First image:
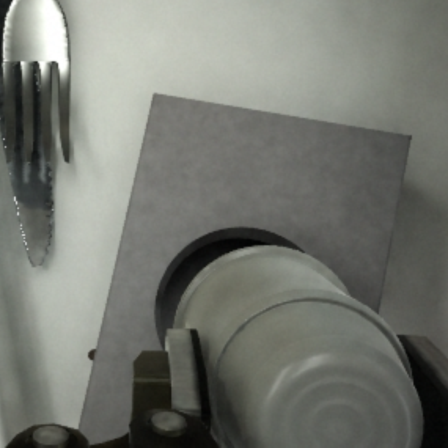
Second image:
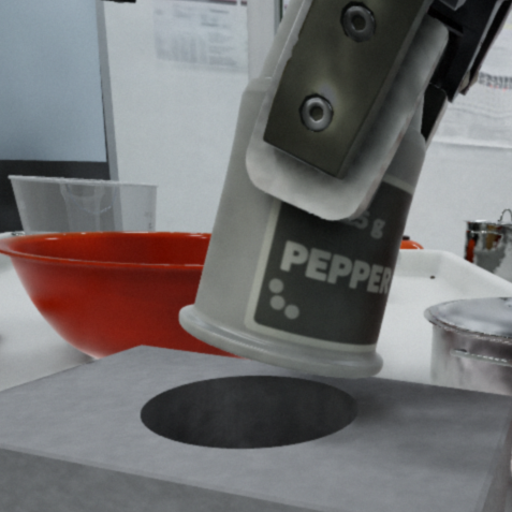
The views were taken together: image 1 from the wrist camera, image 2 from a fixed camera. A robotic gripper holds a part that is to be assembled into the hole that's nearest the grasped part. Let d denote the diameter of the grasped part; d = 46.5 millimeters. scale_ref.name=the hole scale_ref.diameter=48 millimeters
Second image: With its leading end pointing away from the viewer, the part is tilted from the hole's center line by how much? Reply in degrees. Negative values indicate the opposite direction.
-2
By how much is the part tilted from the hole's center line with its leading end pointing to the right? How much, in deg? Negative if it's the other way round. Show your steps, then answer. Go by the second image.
Leading end at [283, 345]
20 mm back along its center line: [304, 259]
If it were straight, that would be at [282, 256]
The difference has a component of 21.8 px to the right
At about 4.61 px/mm, that's 21.8 / 4.61 = 4.7 mm
Its back end leans asin(4.7 / 20) = 14° that way, so its leading end points to the left
Answer: -14
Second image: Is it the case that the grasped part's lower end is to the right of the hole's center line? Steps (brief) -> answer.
Leading end at [283, 345], hole at [254, 406]
Gap along the axis ≈ 13.6 mm
Pushed straight in, it lands at [284, 401]
Its miss has a component of 30.2 px to the right
Scale that way ≈ 4.39 px/mm
Offset = 30.2 / 4.39 = 6.9 mm
Answer: Yes
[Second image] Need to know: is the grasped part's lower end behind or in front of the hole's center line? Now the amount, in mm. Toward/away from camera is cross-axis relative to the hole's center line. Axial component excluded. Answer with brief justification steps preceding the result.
Leading end at [283, 345], hole at [254, 406]
Gap along the axis ≈ 13.6 mm
Pushed straight in, it lands at [284, 401]
Its miss has a component of 4.5 px away from the viewer
Scale that way ≈ 1.44 px/mm
Offset = 4.5 / 1.44 = 3.1 mm
Answer: 3.1 mm behind
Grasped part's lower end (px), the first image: [264, 334]
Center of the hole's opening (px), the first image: [242, 313]
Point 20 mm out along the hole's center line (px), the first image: [245, 311]
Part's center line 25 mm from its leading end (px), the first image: [283, 359]
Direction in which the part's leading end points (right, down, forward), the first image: [0.09, -0.07, 0.99]
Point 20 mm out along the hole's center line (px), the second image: [251, 320]
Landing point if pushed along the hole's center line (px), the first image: [260, 334]
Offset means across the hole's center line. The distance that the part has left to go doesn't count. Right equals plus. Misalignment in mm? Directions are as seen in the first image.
4.8 mm
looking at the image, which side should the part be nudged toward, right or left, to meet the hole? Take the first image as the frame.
left
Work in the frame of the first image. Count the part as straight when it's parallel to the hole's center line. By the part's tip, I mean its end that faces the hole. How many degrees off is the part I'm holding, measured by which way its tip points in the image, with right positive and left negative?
-5°
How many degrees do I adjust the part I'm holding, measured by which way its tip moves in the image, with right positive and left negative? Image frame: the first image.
5°
